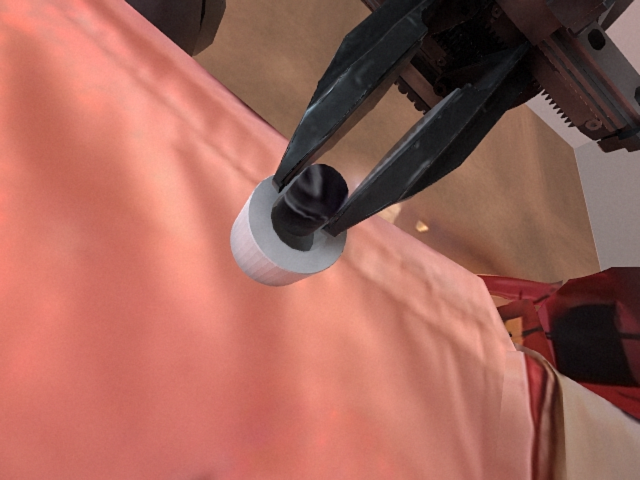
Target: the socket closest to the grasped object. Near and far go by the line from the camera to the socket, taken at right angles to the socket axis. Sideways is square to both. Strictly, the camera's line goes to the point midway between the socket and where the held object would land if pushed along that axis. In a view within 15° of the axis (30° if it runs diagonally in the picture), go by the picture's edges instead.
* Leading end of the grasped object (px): [297, 214]
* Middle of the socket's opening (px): [301, 220]
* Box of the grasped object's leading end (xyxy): [276, 194, 318, 236]
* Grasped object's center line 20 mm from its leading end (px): [330, 182]
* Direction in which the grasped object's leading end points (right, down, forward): [-0.48, 0.34, 0.81]
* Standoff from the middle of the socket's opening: 1.2 mm
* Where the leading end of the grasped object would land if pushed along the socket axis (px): [296, 216]
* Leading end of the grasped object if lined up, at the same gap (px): [303, 219]
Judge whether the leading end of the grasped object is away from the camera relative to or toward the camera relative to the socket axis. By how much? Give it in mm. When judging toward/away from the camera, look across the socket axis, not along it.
Toward, 0.5 mm
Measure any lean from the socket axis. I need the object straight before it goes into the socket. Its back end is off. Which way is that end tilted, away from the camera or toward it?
Away from the camera.
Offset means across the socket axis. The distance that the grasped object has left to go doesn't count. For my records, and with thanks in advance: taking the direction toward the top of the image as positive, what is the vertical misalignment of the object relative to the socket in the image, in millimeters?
+2.2 mm
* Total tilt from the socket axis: 3°
